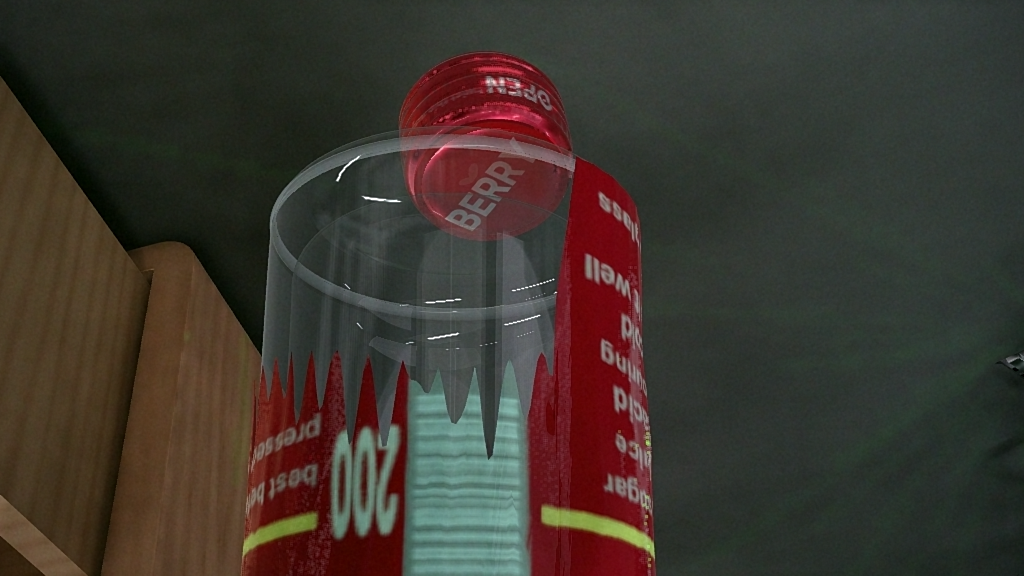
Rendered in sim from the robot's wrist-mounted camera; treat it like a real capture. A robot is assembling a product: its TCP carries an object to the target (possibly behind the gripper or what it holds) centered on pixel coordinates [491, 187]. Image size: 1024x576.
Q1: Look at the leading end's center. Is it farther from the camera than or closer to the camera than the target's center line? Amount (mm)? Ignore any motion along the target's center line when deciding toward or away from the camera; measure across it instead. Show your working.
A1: Leading end at (455, 213), target at (491, 187)
Gap along the axis ≈ 11.2 mm
Pushed straight on, it lands at (450, 165)
Its miss has a component of 26.5 px closer to the camera
Scale that way ≈ 4.85 px/mm
Offset = 26.5 / 4.85 = 5.5 mm
=> Closer, 5.5 mm
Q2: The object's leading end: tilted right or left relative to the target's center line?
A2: Right
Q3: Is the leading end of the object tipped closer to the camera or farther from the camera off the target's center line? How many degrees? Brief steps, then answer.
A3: If it were straight, the object would be seen about 42° from end-on
It's seen about 60° from end-on
Its rear end leans 60 - 42 = 18° farther from the camera, so its leading end points closer to the camera
=> Closer, 18°
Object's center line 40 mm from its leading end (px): (450, 473)
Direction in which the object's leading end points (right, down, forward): [-0.01, -0.90, 0.44]
